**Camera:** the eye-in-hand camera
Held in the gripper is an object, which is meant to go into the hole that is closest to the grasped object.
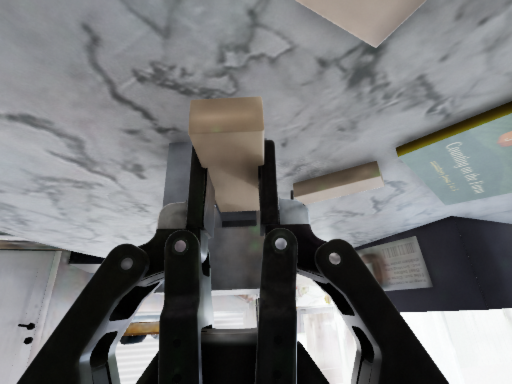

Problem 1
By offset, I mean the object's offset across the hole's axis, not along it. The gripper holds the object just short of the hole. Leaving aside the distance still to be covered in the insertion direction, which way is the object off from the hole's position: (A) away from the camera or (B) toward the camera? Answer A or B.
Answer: A

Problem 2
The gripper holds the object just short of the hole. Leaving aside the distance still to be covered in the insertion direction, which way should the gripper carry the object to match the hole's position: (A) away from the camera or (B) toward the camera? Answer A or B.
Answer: B

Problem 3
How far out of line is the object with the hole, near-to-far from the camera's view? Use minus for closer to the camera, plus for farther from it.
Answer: +3 mm

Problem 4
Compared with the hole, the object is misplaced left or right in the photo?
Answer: Right

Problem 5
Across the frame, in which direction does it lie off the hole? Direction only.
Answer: right
